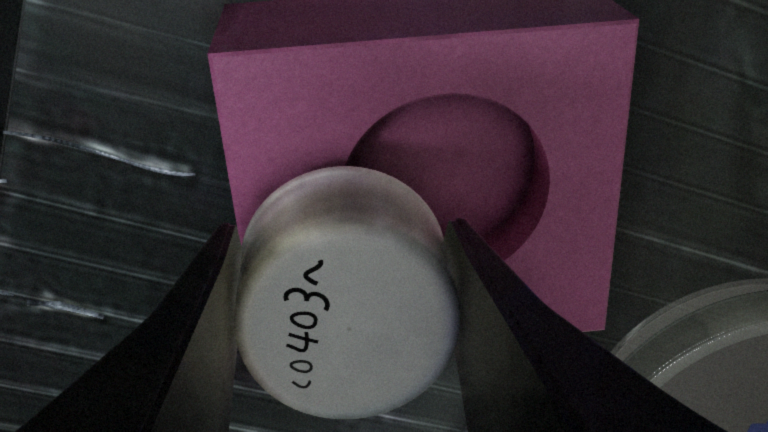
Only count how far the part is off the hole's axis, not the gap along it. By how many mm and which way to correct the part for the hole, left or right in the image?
23 mm right

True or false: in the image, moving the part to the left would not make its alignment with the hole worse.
False

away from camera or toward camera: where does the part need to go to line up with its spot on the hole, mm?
toward camera, 7 mm

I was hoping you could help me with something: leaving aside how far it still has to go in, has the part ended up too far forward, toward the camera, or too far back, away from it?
back

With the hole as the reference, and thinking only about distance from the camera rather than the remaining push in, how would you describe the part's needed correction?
Closer to the camera

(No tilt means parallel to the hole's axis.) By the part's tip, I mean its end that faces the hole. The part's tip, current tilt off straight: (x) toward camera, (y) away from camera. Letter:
y

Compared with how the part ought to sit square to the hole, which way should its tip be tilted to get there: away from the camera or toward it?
Toward it

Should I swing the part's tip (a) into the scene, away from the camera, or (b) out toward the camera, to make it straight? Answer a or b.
b
